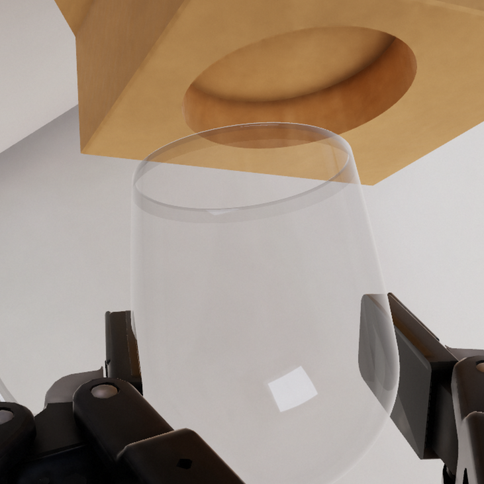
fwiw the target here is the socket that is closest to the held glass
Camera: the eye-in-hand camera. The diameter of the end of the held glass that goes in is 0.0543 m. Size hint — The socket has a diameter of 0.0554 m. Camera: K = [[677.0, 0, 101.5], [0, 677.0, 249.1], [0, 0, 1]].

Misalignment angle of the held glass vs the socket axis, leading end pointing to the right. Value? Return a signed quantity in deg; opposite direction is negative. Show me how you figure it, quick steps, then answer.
Leading end at (238, 171)
50 mm back along its center line: (262, 380)
If it were straight, that would be at (264, 379)
The difference has a component of 2.9 px to the left
At about 4.64 px/mm, that's 2.9 / 4.64 = 0.6 mm
Its rear end leans asin(0.6 / 50) = 1° that way, so its leading end points to the right
Answer: 1
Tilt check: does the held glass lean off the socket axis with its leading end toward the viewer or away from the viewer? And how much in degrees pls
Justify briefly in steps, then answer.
If it were straight, the held glass would be seen about 66° from end-on
It's seen about 68° from end-on
Its rear end leans 68 - 66 = 2° away from the viewer, so its leading end points toward the viewer
Answer: 2° toward
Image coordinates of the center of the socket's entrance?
(294, 96)
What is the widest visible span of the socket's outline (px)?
240
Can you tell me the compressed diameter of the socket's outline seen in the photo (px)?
113
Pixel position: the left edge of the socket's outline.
(183, 117)
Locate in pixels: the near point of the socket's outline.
(291, 31)
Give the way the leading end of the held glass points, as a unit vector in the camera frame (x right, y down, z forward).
[-0.05, -0.96, 0.29]
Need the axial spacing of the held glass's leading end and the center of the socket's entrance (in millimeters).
17.6
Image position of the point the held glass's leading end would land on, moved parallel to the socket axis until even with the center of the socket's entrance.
(230, 107)
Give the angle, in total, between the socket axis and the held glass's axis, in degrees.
2
